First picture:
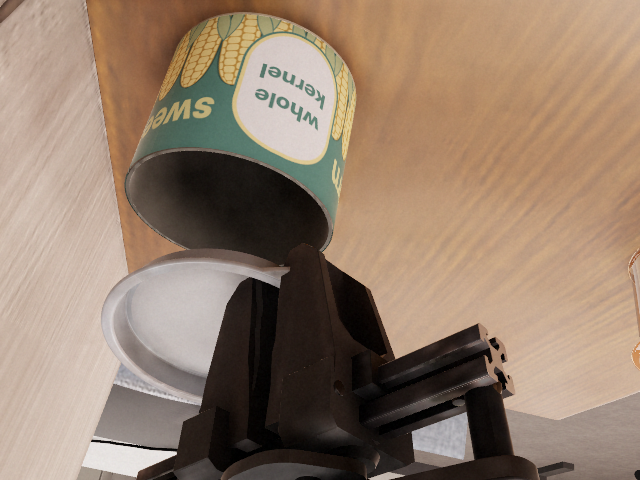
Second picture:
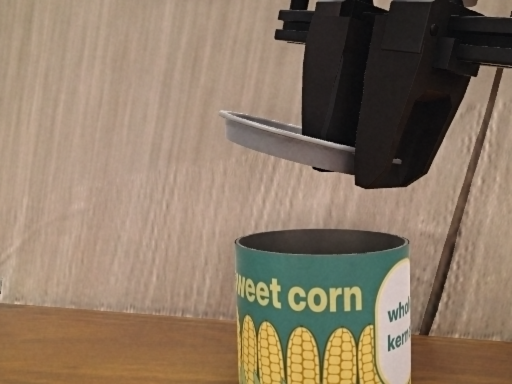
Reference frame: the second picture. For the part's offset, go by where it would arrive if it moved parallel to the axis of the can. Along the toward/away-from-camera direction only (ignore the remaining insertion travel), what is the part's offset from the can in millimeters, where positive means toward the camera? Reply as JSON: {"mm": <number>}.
{"mm": 6}
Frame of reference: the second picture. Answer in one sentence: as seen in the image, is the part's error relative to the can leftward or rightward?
Its error is leftward.
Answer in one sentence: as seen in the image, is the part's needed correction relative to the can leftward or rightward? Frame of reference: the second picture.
Its needed correction is rightward.
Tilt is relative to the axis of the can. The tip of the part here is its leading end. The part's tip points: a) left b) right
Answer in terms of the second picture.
a
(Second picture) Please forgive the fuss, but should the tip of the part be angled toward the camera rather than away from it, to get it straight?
Yes
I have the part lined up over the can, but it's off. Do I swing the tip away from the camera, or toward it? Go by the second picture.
Toward the camera.
